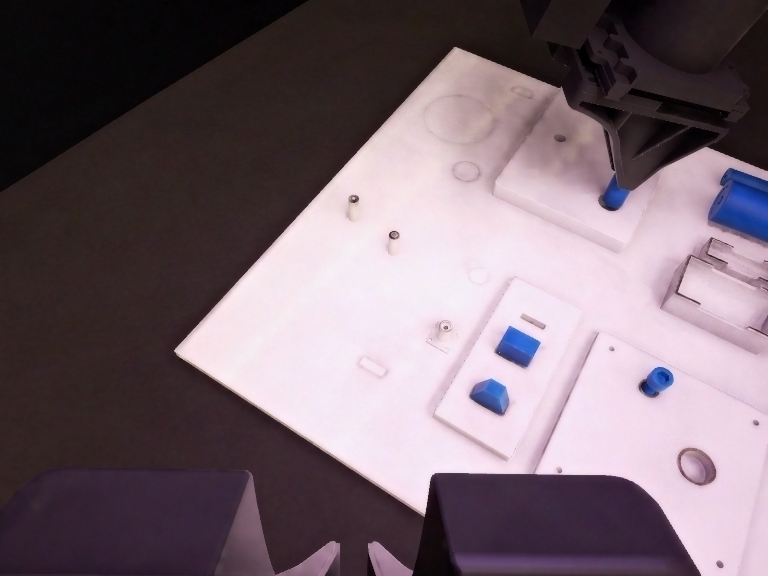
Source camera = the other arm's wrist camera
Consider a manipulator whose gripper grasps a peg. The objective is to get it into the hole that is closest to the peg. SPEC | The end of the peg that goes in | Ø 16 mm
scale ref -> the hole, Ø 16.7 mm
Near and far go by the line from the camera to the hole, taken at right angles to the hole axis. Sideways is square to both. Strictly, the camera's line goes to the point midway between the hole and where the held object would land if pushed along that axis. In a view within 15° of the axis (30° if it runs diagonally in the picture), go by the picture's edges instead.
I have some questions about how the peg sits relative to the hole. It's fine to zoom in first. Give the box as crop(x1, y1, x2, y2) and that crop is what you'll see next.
crop(560, 150, 660, 250)
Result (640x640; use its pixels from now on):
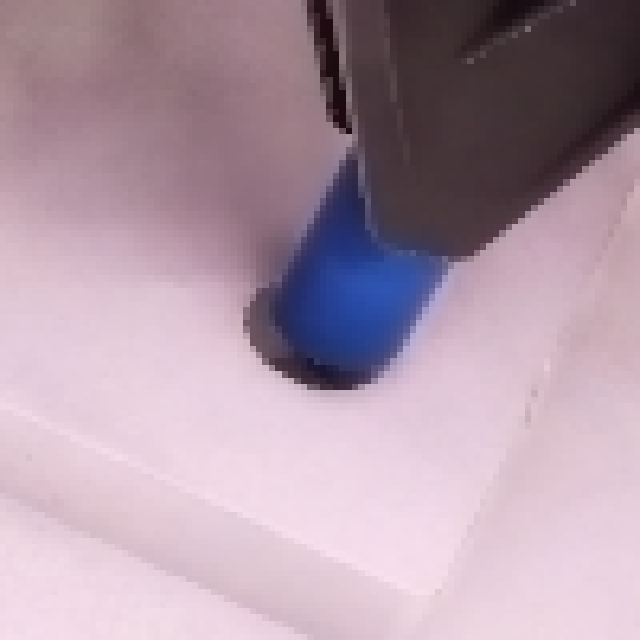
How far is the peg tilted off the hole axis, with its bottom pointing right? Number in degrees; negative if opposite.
0
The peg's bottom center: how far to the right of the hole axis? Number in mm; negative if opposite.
1.1
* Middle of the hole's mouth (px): (318, 333)
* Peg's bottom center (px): (337, 320)
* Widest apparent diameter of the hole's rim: 151 px
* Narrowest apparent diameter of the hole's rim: 102 px
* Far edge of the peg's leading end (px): (361, 278)
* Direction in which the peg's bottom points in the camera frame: [-0.04, 0.54, 0.84]
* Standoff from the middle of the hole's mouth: 1.8 mm
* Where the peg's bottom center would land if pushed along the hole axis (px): (331, 330)
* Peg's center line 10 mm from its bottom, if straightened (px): (370, 261)
